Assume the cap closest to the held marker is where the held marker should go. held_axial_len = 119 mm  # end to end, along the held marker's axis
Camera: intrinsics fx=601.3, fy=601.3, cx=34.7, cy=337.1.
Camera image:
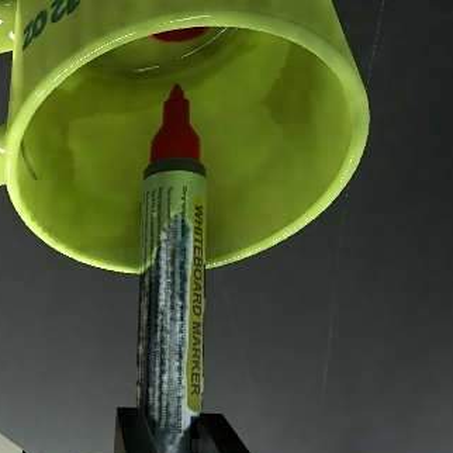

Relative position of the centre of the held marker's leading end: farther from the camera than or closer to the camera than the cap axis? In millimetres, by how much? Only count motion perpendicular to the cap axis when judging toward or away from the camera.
5 mm farther
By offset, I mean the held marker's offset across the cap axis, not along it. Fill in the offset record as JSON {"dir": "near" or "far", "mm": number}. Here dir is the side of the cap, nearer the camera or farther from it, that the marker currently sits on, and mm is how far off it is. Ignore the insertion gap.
{"dir": "far", "mm": 5}
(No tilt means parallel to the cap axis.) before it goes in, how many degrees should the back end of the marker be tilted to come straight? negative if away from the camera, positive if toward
-11°
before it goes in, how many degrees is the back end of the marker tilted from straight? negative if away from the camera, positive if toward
+11°
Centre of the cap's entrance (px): [177, 29]
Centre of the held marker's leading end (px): [176, 84]
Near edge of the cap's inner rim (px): [178, 16]
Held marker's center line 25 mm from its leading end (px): [174, 165]
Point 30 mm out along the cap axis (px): [175, 136]
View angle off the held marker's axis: 59°
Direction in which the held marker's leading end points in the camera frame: [0.06, -0.99, 0.14]
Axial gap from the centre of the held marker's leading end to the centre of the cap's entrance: 14 mm
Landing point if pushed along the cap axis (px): [178, 36]
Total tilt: 11°
